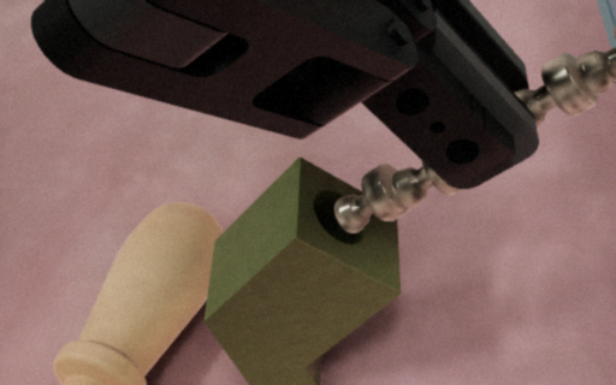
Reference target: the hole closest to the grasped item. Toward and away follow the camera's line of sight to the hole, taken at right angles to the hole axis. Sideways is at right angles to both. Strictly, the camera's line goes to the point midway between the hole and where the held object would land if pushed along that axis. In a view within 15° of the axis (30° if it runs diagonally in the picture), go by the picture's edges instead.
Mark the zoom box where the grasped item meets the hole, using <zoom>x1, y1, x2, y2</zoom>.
<zoom>280, 170, 450, 340</zoom>
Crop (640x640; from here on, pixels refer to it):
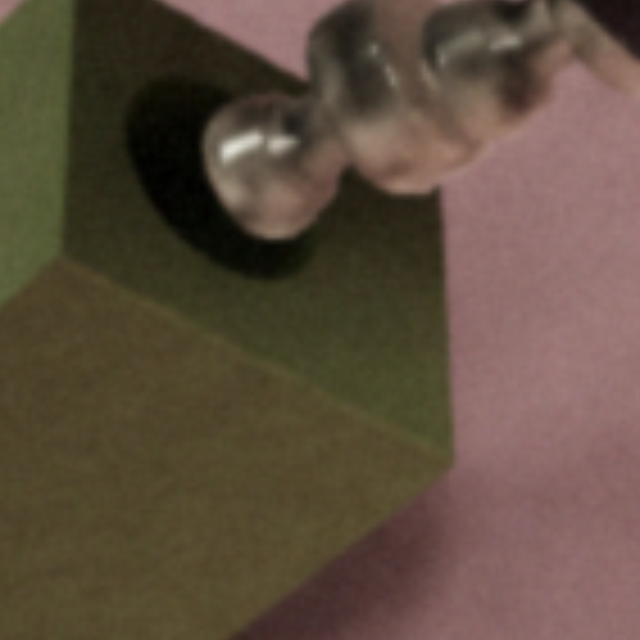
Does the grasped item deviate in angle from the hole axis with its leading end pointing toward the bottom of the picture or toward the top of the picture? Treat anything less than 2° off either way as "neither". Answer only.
up
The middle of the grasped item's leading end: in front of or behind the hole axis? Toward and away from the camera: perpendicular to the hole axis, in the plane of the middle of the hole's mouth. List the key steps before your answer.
Leading end at (237, 183), hole at (222, 176)
Gap along the axis ≈ 1.5 mm
Pushed straight in, it lands at (222, 196)
Its miss has a component of 13.4 px toward the viewer
Scale that way ≈ 8.93 px/mm
Offset = 13.4 / 8.93 = 1.5 mm
Answer: in front
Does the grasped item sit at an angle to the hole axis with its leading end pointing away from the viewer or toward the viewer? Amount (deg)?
toward, 6°
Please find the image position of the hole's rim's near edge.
(168, 224)
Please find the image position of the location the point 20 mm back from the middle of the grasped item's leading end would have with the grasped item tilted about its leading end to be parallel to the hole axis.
(439, 4)
